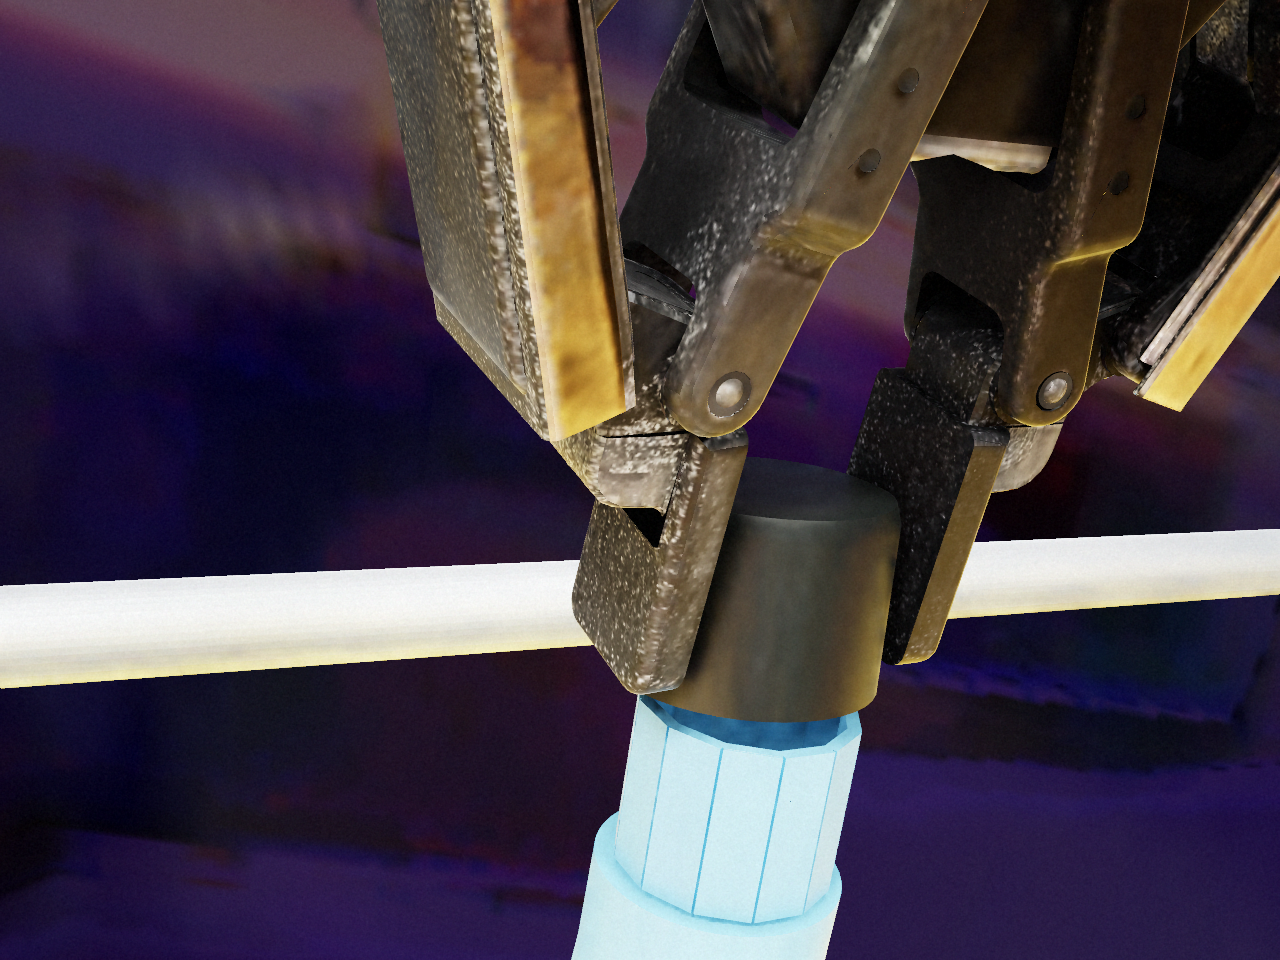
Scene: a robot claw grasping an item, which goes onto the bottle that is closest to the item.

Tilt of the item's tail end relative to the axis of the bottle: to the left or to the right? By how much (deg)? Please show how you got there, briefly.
Leading end at (743, 673)
20 mm back along its center line: (758, 535)
If it were straight, that would be at (767, 540)
The difference has a component of 10.5 px to the left
At about 7.33 px/mm, that's 10.5 / 7.33 = 1.4 mm
Its tail end leans asin(1.4 / 20) = 4° that way, so its leading end points to the right
Answer: 4° left

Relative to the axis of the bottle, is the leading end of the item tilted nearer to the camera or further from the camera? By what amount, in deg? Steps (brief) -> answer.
Leading end at (743, 673)
20 mm back along its center line: (758, 535)
If it were straight, that would be at (767, 540)
The difference has a component of 3.8 px further from the camera
At about 2.37 px/mm, that's 3.8 / 2.37 = 1.6 mm
Its tail end leans asin(1.6 / 20) = 5° that way, so its leading end points nearer to the camera
Answer: 5° nearer

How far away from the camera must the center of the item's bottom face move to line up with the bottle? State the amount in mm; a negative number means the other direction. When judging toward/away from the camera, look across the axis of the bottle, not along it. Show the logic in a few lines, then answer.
Leading end at (743, 673), bottle at (749, 701)
Gap along the axis ≈ 3.7 mm
Pushed straight on, it lands at (739, 696)
Its miss has a component of 2.6 px further from the camera
Scale that way ≈ 3.0 px/mm
Offset = 2.6 / 3.0 = 0.9 mm
Answer: -0.9
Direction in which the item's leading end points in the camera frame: [-0.09, 0.97, 0.22]
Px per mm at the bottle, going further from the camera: 3.0
